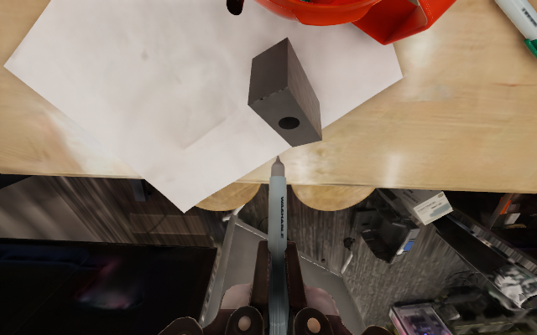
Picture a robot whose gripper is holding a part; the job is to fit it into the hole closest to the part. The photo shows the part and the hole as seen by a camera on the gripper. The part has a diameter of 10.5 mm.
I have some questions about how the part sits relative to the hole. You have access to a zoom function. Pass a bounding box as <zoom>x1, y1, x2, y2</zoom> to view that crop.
<zoom>200, 50, 360, 210</zoom>
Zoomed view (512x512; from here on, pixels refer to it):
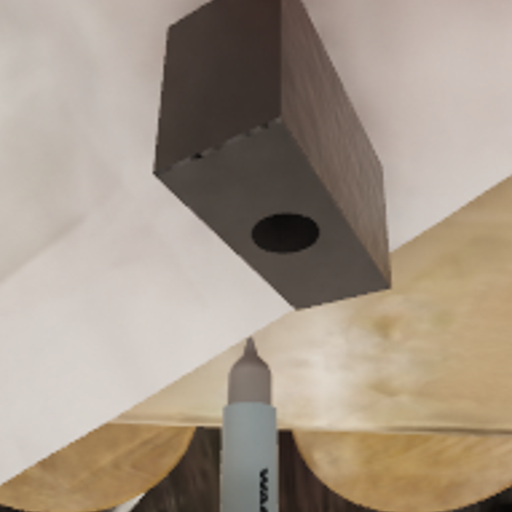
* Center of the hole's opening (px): [285, 234]
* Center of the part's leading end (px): [250, 337]
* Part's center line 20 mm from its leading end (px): [249, 435]
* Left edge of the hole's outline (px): [251, 235]
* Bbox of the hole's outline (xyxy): [251, 213, 319, 253]
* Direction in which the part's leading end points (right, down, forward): [0.03, -0.95, 0.30]
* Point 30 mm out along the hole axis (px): [285, 355]
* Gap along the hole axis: 28.8 mm
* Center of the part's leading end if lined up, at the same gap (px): [285, 350]
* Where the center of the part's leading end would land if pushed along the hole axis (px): [253, 216]

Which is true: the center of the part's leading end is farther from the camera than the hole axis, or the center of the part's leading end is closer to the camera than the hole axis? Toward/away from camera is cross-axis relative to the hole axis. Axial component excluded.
Closer

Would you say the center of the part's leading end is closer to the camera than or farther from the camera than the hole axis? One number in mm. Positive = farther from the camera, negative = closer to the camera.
-6.7

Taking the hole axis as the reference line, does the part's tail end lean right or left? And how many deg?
0°

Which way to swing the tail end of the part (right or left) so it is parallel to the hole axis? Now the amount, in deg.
0°

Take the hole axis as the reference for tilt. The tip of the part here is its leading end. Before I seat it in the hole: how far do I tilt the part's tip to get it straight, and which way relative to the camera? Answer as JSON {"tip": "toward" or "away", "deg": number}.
{"tip": "away", "deg": 3}

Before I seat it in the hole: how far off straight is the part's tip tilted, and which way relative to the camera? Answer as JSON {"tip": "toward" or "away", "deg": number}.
{"tip": "toward", "deg": 3}
